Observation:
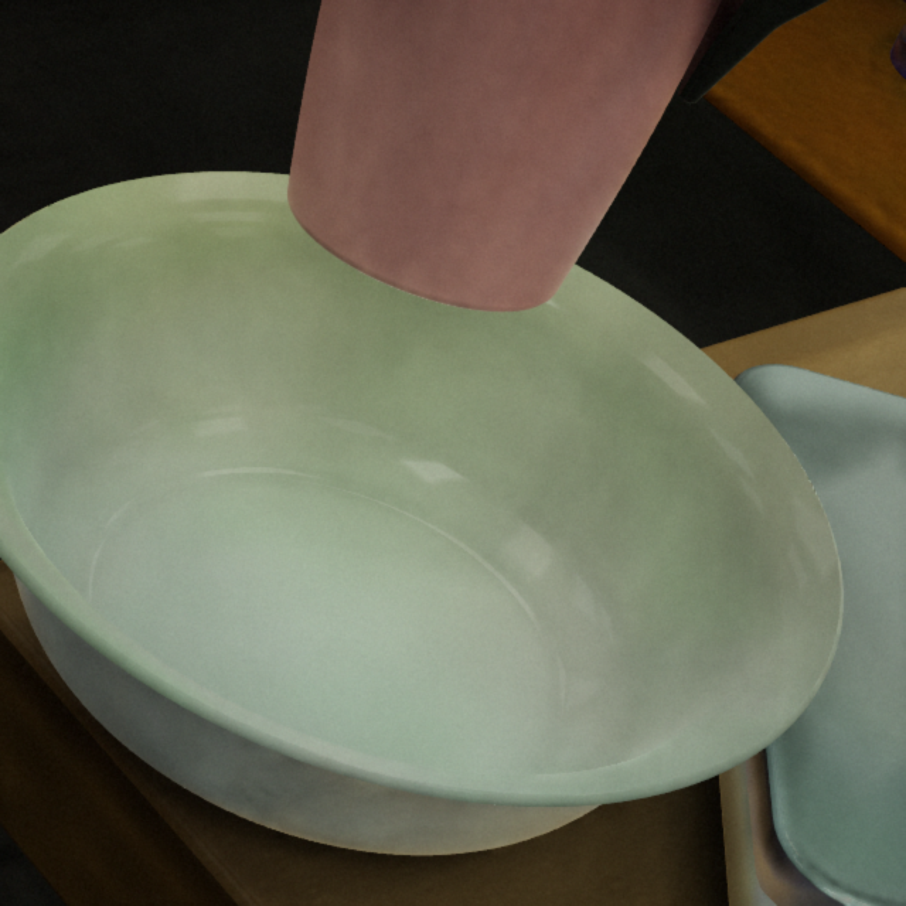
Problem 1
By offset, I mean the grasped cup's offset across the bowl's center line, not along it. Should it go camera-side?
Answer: Yes.

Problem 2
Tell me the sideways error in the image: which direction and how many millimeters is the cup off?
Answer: Left, 9.5 mm

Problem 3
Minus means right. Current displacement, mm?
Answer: 9.5 mm

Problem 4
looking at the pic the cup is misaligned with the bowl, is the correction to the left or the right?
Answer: to the right

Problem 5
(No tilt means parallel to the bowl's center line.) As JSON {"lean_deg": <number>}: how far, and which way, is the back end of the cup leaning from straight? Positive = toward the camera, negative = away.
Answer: {"lean_deg": -10}
